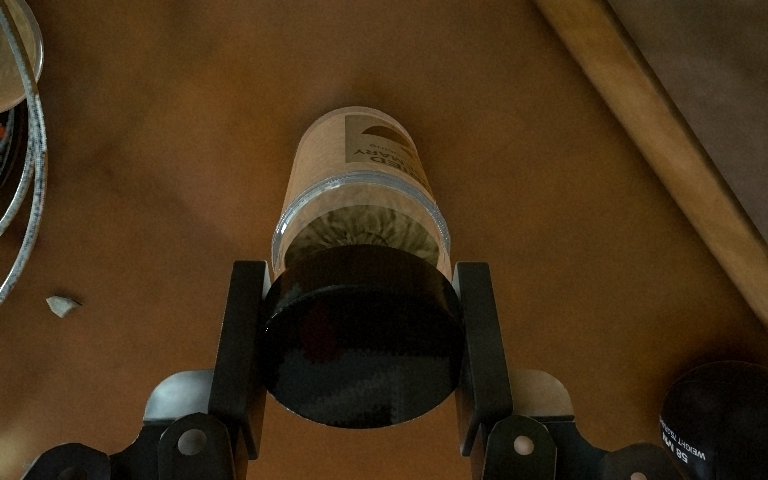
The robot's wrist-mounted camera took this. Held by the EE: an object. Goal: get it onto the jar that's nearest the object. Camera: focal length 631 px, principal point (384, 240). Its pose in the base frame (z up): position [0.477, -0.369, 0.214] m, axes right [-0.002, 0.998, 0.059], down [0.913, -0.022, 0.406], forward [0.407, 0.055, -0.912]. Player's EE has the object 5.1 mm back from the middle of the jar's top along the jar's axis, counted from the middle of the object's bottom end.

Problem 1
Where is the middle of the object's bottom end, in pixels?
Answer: (361, 322)
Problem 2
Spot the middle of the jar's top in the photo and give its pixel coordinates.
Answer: (363, 282)
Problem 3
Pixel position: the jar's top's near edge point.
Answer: (359, 198)
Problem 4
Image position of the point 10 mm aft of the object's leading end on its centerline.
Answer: (362, 355)
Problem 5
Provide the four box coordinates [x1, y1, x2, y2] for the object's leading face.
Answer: [262, 243, 460, 387]
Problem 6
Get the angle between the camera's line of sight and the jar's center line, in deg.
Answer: 28
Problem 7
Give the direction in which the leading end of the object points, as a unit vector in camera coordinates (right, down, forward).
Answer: [-0.03, -0.60, 0.80]
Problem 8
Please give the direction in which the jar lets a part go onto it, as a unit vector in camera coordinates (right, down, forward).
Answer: [-0.06, -0.41, 0.91]
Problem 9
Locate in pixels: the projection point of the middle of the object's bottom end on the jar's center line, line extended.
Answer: (364, 293)
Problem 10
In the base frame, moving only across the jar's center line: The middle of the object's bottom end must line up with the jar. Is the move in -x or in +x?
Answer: -x
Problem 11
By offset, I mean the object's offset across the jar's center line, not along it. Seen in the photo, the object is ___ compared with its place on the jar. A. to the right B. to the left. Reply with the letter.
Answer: B
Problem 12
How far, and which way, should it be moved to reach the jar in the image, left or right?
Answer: 0.9 mm right
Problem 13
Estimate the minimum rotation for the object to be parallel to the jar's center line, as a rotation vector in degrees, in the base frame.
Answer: [-1, -13, 0]
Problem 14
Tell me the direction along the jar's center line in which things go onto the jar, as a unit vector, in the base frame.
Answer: [0.00, 0.00, -1.00]
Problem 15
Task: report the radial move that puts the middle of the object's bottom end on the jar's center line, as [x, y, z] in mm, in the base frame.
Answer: [-7.2, 0.6, 0.0]
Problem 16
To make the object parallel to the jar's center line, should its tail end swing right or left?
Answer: right
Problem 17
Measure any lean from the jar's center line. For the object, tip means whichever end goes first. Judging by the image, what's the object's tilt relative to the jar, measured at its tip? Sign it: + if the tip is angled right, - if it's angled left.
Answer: 2°
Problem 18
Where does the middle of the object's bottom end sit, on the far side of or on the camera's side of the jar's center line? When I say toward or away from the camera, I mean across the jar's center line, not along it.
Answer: far side
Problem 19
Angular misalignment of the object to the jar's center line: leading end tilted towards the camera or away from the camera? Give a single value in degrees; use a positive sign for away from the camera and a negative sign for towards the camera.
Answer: -13
